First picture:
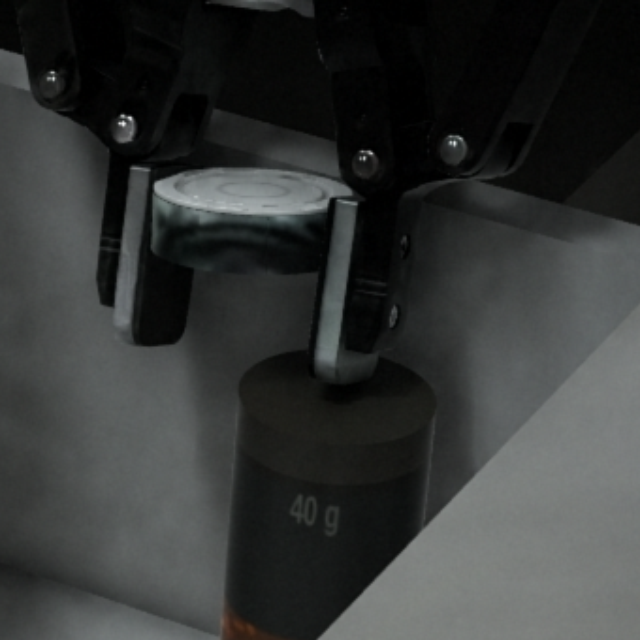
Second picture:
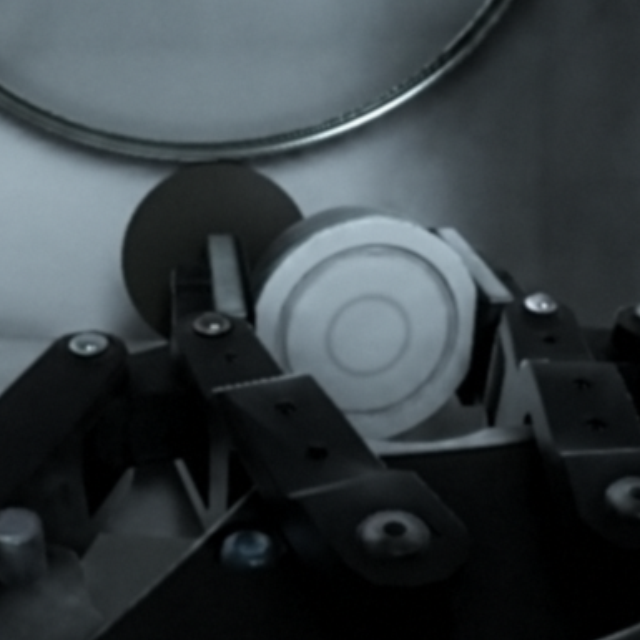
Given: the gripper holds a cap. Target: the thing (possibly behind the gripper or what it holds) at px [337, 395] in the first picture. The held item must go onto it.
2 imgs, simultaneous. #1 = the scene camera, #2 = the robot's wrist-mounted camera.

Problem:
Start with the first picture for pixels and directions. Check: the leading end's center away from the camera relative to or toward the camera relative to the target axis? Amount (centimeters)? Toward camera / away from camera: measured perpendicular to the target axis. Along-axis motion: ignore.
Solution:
away, 1.8 cm
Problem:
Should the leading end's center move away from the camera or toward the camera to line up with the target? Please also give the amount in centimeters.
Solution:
toward, 1.8 cm
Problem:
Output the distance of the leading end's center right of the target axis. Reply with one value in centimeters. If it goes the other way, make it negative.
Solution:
-2.0
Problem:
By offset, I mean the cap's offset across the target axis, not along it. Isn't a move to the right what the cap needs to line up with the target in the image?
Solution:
Yes
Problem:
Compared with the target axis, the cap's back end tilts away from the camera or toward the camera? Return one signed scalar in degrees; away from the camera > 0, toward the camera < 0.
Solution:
+13
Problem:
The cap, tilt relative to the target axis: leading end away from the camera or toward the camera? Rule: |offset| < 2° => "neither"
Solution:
toward
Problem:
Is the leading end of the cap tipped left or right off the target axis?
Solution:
right
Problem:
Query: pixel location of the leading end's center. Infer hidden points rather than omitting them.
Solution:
(251, 251)
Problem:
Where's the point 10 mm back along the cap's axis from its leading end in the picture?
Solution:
(253, 203)
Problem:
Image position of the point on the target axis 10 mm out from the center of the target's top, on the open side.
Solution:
(341, 351)
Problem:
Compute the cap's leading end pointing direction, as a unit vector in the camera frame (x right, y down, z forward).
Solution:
[-0.05, 0.96, 0.29]
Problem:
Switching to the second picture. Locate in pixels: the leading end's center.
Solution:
(351, 313)
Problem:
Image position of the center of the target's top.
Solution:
(217, 259)
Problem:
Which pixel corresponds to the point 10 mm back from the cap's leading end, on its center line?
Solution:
(364, 331)
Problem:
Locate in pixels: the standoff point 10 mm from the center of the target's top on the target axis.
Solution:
(214, 263)
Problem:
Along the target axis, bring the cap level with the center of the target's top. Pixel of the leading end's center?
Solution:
(340, 299)
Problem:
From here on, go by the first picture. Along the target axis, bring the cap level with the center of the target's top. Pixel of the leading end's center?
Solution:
(243, 345)
